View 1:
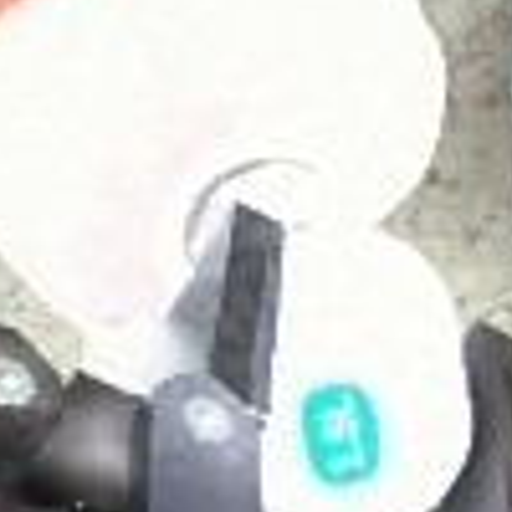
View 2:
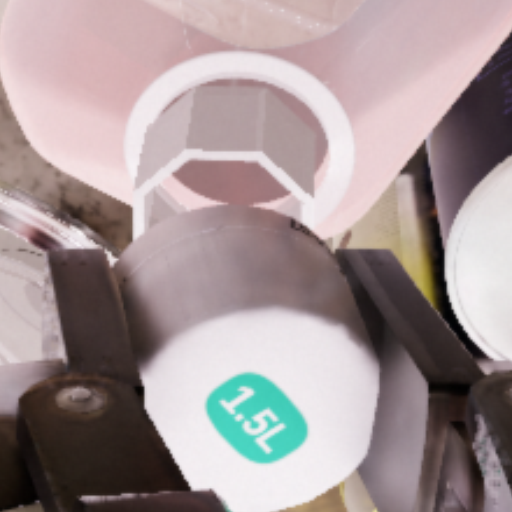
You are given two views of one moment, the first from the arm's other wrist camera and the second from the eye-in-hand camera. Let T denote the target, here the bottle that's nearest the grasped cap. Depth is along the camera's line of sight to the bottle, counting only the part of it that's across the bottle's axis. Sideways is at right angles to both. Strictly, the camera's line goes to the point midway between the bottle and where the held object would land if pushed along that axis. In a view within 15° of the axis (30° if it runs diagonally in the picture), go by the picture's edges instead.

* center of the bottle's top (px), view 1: (301, 295)
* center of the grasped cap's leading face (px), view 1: (333, 336)
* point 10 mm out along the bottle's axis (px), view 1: (319, 332)
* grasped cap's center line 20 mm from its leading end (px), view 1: (339, 428)
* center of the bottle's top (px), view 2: (221, 226)
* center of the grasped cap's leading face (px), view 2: (221, 311)
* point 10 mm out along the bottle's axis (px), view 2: (216, 269)
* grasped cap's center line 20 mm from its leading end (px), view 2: (252, 406)
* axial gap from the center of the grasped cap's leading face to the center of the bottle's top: 1.5 cm
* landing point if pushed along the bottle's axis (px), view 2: (227, 242)
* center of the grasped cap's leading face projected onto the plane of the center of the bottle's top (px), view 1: (303, 277)
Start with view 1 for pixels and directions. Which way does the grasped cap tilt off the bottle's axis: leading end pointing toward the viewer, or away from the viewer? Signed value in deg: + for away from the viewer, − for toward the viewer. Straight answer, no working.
8
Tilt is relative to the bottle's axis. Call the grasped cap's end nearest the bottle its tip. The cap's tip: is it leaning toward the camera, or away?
away
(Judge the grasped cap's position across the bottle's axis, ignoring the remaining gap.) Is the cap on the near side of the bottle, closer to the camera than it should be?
Yes
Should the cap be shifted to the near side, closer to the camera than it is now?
No
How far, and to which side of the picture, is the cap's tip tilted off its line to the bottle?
12° to the right
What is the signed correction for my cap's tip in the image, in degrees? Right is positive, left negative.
-12°
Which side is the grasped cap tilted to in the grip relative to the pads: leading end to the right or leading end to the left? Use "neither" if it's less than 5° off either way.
neither
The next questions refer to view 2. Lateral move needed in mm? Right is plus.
-1 mm
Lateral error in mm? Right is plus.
1 mm
